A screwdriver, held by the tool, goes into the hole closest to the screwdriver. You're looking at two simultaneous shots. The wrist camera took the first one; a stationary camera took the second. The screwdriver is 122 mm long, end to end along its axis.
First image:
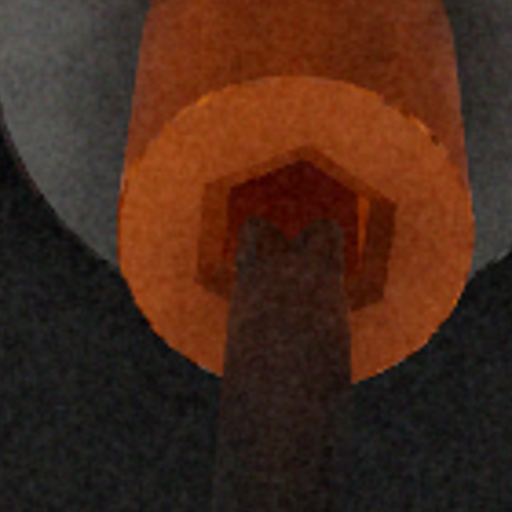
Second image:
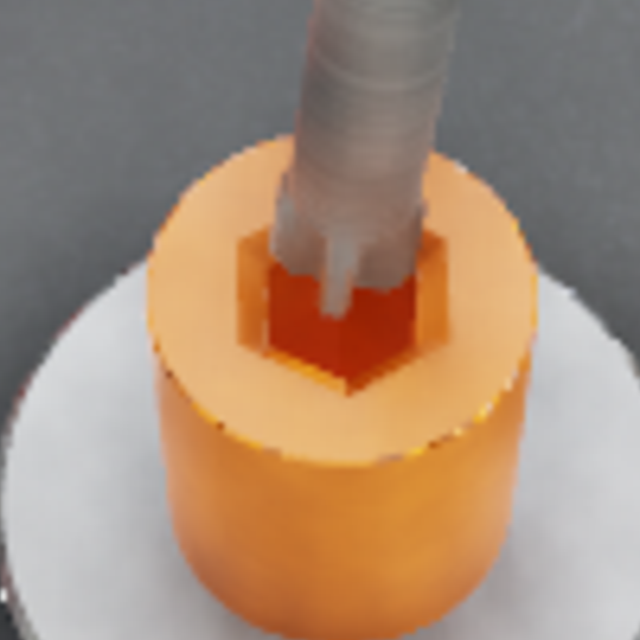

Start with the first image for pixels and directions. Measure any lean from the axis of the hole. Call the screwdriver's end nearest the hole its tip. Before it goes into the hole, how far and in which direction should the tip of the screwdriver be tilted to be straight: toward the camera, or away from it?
7.1° toward the camera
